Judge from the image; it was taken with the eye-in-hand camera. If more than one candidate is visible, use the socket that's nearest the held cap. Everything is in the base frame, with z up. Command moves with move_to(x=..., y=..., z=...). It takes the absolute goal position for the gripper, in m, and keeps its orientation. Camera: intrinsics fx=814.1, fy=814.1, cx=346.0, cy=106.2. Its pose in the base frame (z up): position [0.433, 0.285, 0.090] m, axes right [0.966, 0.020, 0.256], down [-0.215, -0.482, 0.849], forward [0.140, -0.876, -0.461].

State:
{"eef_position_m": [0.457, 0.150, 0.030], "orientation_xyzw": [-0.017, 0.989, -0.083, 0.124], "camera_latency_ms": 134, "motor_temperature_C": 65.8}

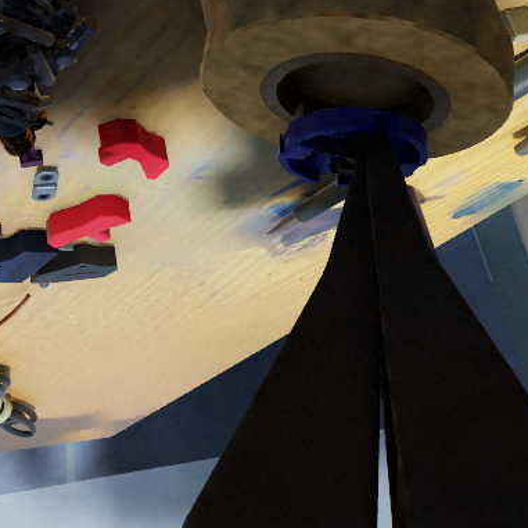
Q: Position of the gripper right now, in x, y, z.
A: [0.457, 0.150, 0.030]

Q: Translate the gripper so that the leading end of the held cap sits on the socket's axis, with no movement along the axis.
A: move_to(x=0.457, y=0.151, z=0.030)
